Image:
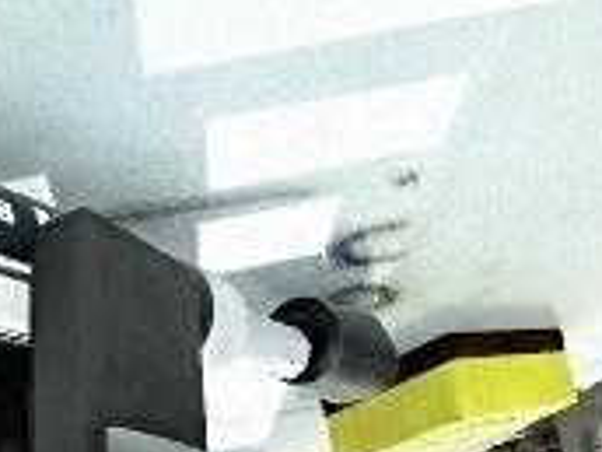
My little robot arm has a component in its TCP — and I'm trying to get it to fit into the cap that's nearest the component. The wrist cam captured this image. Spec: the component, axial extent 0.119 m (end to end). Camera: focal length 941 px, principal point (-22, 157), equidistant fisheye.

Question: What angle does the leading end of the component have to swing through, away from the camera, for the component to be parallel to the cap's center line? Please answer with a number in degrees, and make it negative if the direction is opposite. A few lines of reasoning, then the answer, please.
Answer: If it were straight, the component would be seen about 27° from end-on
It's seen about 28° from end-on
Its rear end leans 28 - 27 = 1° away from the camera, so its leading end points toward the camera
So: 1

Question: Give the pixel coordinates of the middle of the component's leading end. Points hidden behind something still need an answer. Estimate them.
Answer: (286, 353)

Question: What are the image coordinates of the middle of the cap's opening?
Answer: (300, 340)

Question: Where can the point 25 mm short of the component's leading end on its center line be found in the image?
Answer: (211, 331)

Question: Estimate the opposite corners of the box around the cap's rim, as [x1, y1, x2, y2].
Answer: [274, 311, 326, 369]

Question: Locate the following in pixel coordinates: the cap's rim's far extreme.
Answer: (275, 332)

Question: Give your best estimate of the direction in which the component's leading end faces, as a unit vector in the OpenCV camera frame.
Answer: [0.70, 0.30, 0.65]

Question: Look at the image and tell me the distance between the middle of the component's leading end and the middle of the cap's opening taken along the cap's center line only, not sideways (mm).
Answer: 3.0

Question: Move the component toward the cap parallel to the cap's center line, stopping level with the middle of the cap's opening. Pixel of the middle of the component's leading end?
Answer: (294, 355)

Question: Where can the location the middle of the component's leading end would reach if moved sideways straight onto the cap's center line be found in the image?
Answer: (292, 338)

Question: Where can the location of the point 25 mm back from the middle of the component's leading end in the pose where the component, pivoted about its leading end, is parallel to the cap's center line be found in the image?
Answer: (213, 331)
